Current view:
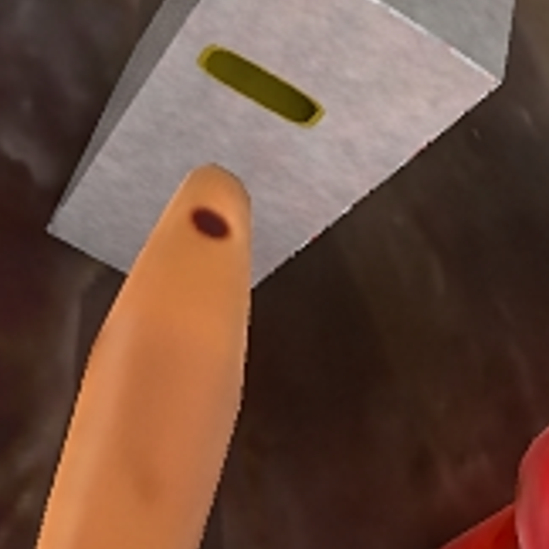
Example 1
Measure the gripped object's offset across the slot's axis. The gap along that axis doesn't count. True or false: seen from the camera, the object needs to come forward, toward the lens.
True

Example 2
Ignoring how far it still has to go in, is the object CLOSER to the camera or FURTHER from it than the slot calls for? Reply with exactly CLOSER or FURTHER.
FURTHER

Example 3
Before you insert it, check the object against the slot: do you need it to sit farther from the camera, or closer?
Closer

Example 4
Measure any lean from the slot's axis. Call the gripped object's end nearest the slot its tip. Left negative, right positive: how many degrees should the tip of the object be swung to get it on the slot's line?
4°

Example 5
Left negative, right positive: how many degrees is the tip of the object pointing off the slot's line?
-4°

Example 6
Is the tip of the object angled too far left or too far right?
Too far left

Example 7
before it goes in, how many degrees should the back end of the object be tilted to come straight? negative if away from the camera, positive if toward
-16°

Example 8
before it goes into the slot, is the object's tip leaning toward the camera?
no

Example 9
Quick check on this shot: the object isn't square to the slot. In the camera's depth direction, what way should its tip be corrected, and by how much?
Toward the camera, 16°

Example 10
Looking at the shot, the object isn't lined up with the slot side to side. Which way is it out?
Left

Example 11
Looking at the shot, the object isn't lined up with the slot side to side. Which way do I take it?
Right

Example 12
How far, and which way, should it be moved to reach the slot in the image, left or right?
1 mm right
